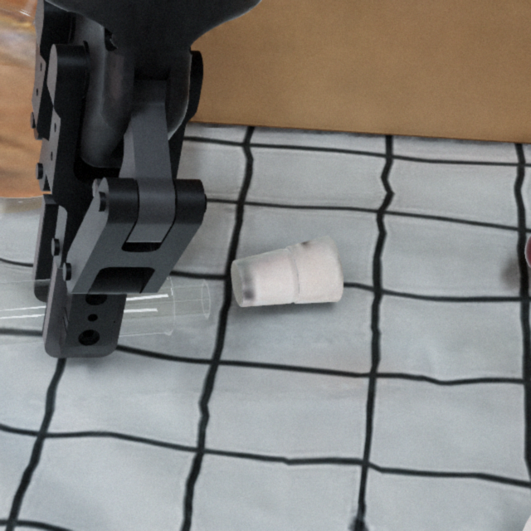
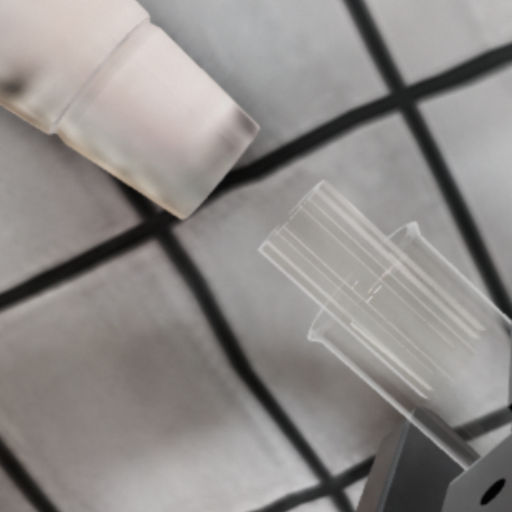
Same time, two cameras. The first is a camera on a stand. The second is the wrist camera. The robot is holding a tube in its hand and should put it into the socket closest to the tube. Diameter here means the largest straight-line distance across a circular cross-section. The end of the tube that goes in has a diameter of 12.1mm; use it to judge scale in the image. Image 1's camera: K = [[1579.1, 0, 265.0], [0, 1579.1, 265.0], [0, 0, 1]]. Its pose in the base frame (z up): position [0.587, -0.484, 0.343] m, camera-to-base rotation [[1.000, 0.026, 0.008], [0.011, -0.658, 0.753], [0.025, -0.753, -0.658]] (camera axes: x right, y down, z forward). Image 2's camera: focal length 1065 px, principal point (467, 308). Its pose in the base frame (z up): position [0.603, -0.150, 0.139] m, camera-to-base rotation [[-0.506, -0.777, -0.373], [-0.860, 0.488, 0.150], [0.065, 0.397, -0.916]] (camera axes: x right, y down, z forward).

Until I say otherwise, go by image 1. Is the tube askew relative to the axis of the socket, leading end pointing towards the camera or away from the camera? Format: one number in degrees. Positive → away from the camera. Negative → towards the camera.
2

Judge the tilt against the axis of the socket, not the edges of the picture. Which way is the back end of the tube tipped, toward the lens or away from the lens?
Toward the lens

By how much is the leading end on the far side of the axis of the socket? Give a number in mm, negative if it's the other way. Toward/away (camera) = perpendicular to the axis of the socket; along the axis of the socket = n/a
2.8

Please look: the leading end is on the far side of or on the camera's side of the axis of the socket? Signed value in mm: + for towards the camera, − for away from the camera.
-2.8

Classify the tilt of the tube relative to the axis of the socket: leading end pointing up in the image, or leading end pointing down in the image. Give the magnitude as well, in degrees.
Down, 5°

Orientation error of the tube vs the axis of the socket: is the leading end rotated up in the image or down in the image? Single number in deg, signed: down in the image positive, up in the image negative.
5

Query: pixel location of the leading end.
(205, 299)

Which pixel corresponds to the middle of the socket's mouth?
(236, 283)

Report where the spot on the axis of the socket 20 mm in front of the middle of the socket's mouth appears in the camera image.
(174, 293)

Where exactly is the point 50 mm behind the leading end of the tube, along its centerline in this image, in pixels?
(47, 310)

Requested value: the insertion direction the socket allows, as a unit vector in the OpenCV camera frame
[0.96, -0.15, 0.24]

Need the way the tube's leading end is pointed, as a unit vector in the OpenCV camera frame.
[0.96, -0.07, 0.26]

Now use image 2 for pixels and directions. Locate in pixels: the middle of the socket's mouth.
(222, 174)

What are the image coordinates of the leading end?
(290, 214)

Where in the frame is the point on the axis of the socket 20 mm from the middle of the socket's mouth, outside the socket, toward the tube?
(347, 275)

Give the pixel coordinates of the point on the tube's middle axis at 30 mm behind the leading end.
(457, 366)

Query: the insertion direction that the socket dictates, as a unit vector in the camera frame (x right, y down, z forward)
[-0.73, -0.61, -0.30]

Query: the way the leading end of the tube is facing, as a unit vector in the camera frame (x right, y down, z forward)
[-0.71, -0.66, -0.23]

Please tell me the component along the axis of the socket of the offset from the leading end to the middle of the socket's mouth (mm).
10.0 mm

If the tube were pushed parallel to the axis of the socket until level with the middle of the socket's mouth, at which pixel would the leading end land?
(228, 164)

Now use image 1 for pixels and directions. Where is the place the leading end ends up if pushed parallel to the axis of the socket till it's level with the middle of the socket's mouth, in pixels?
(236, 294)

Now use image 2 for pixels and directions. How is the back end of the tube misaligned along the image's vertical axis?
Tilted down
